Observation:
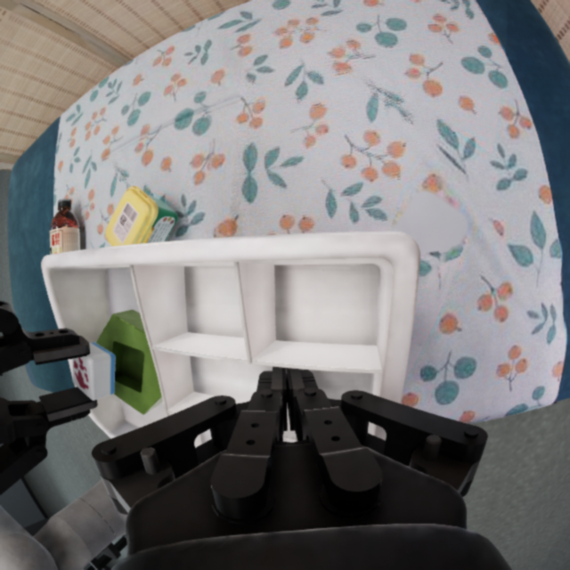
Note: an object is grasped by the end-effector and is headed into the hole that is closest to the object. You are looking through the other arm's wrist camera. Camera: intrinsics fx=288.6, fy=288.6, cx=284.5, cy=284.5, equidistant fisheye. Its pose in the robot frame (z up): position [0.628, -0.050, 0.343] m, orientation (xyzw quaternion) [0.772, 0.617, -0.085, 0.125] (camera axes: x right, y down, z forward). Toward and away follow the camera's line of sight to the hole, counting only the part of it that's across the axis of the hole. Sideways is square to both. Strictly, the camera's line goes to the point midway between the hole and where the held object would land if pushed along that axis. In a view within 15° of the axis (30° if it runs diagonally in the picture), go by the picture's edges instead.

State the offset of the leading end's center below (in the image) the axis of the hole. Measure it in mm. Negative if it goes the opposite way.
-5.3

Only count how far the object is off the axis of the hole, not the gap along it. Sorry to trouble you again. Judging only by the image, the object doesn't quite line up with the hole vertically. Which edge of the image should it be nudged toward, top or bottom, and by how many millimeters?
Bottom, 5.3 mm
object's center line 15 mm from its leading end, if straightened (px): (87, 373)
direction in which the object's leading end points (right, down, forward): [0.43, -0.04, 0.90]
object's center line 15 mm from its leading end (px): (85, 371)
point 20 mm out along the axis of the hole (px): (104, 375)

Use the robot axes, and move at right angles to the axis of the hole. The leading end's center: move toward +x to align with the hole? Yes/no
yes

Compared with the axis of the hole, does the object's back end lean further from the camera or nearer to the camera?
further

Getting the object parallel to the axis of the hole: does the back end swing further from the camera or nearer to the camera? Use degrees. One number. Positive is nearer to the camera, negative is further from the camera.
7
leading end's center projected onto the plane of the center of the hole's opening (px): (116, 362)
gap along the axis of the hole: 12.0 mm

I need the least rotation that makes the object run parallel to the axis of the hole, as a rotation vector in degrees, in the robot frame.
[-8, 4, 0]
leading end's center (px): (104, 367)

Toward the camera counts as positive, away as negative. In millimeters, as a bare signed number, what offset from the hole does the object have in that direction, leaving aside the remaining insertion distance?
-8.5
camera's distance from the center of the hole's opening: 20.9 cm

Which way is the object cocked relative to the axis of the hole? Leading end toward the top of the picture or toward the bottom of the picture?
down

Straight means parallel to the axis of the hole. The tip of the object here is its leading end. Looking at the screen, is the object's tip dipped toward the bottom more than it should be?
Yes
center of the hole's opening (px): (126, 366)

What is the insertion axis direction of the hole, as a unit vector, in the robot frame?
[0.00, 0.00, -1.00]

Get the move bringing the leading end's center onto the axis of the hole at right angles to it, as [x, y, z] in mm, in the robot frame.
[3.7, 9.3, 0.0]
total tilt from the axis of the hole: 9°
